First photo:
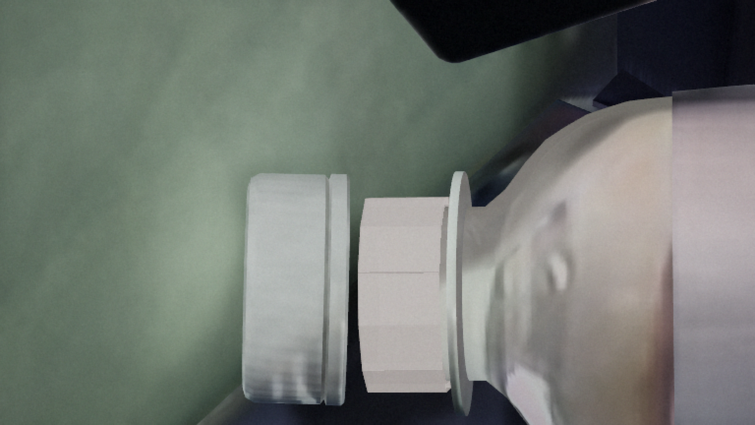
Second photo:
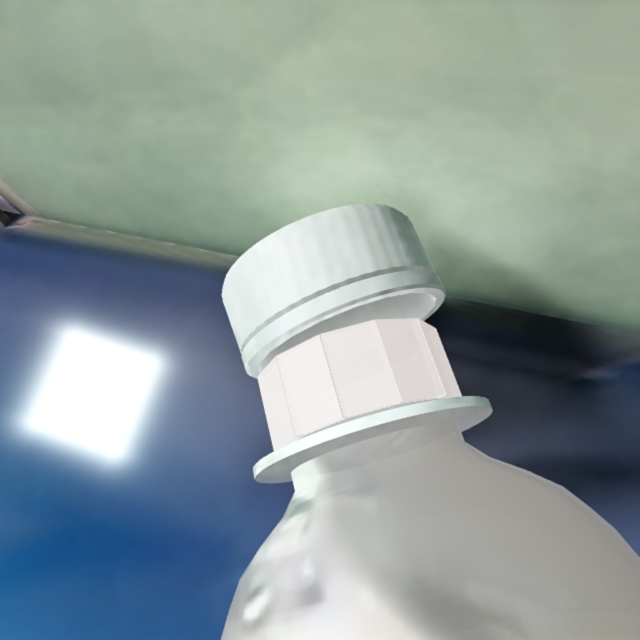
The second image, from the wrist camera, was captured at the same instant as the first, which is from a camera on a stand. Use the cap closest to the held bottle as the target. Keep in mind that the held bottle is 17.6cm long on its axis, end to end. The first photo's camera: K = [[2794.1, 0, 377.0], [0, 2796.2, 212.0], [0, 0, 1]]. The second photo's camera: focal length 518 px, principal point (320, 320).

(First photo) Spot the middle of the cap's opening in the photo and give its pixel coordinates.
(346, 289)

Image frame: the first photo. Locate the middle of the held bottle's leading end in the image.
(369, 294)

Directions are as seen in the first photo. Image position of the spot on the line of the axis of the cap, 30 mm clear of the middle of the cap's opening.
(524, 293)

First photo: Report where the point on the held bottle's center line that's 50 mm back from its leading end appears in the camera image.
(669, 292)

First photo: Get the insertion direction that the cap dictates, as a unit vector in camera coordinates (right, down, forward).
[-1.00, -0.02, -0.03]

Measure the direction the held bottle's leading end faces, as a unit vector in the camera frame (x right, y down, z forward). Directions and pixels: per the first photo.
[-0.99, 0.01, 0.11]

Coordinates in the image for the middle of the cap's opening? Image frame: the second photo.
(348, 338)

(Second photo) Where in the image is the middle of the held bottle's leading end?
(347, 360)

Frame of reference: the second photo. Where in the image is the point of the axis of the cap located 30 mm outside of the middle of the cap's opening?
(415, 499)

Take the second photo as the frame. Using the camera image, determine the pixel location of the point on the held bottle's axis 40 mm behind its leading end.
(420, 602)

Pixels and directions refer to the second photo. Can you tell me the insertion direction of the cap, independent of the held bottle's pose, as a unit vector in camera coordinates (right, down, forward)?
[-0.36, -0.89, 0.29]

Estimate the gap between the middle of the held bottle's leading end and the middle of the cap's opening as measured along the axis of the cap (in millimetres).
3.8 mm

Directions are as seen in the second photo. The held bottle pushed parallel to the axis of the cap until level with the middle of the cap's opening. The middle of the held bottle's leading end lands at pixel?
(339, 341)

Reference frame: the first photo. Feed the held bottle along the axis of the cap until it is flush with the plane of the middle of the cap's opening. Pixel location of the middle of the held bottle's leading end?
(346, 293)

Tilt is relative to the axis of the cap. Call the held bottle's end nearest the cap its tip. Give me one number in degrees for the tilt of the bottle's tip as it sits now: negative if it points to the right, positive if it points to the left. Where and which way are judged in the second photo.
-5.1°

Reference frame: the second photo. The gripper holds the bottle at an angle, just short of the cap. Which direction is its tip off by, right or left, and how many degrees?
Right, 5.1 degrees

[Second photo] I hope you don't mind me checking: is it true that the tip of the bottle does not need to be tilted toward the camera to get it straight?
No

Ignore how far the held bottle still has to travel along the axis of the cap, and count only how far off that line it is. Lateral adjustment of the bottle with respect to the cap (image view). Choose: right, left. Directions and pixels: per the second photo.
Right

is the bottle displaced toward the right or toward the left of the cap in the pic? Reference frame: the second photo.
toward the left

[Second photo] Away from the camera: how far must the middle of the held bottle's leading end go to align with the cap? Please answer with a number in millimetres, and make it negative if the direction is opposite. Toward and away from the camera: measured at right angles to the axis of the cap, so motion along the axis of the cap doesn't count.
0.4

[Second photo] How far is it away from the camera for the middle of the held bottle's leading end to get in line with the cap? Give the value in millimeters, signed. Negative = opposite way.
0.4

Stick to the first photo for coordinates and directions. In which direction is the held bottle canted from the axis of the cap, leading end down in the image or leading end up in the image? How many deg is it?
down, 1.7°

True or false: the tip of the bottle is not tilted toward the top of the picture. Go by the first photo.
True
